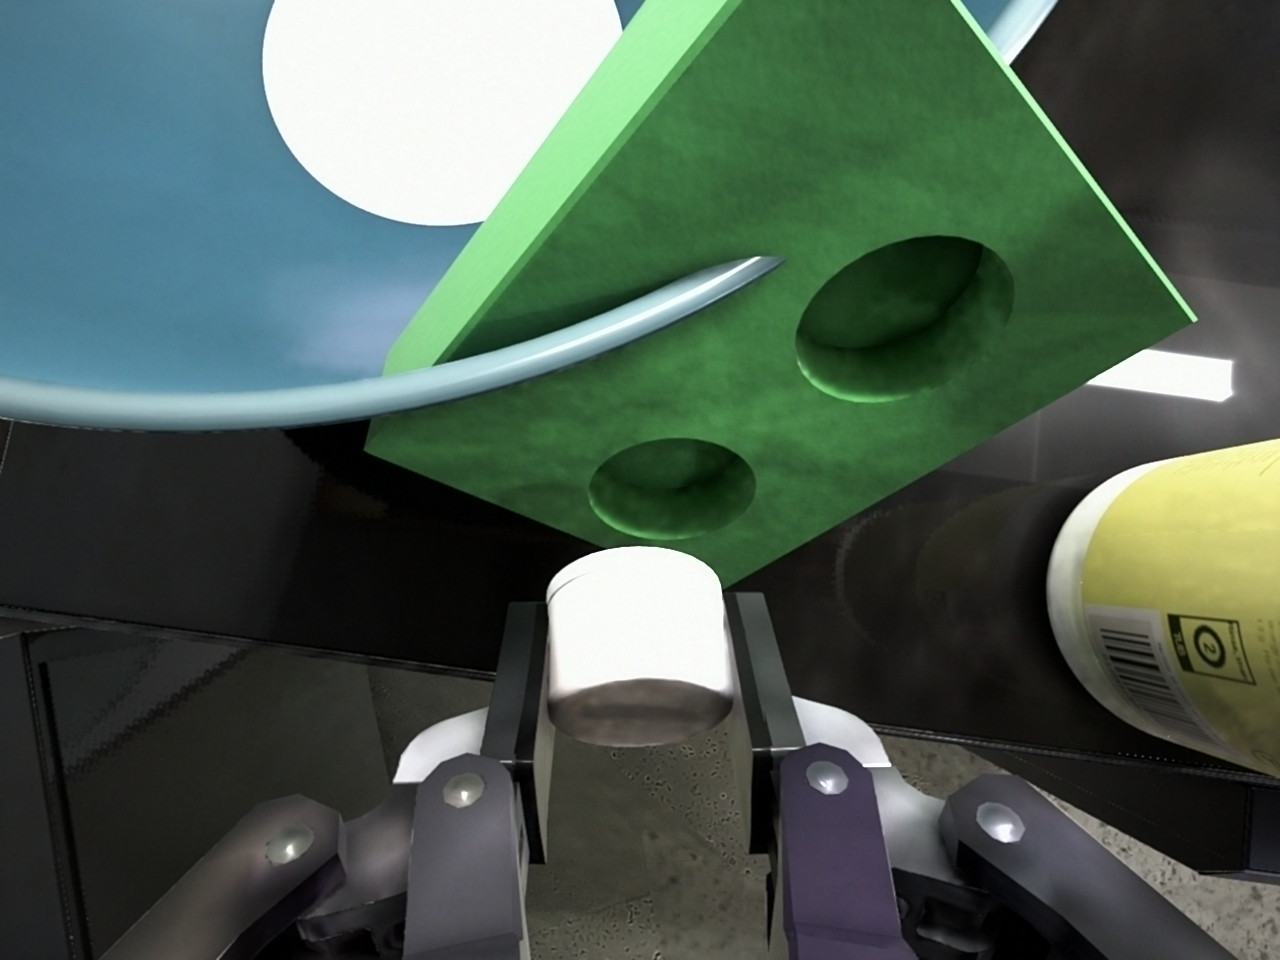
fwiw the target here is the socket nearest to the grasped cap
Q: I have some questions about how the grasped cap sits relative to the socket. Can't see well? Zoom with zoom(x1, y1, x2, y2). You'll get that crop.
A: zoom(400, 380, 830, 810)
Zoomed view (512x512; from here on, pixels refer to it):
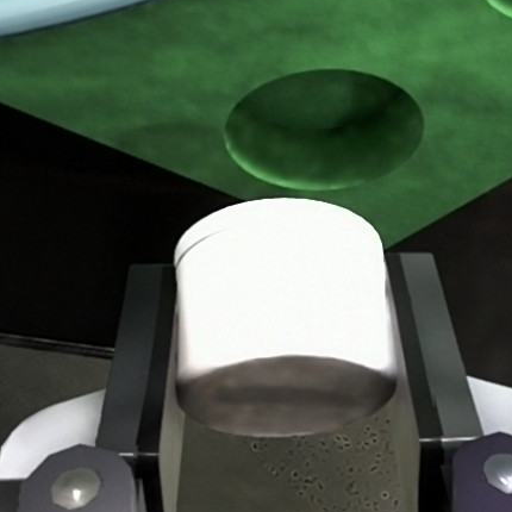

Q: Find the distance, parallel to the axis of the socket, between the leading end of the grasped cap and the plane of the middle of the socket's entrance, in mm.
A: 20.1 mm

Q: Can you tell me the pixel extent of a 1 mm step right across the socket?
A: 6.1

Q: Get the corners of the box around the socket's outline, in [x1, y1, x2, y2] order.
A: [224, 69, 424, 189]

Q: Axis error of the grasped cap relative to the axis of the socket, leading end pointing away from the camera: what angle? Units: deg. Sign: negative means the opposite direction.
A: 1

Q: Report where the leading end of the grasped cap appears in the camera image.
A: [278, 255]

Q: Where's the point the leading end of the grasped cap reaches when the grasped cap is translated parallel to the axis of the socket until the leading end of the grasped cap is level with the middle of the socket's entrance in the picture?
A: [274, 148]

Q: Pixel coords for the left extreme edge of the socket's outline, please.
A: [223, 141]

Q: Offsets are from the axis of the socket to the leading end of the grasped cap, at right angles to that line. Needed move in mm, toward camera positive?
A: 2.7 mm

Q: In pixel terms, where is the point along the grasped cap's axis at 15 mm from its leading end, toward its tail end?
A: [283, 348]

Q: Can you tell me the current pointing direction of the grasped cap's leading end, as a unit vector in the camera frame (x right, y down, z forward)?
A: [-0.05, -0.78, 0.62]

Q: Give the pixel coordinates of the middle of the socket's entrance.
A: [324, 135]

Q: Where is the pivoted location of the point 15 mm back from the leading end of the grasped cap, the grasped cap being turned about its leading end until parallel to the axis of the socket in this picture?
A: [282, 349]

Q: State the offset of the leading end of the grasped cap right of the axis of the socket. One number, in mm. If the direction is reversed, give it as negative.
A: -8.4
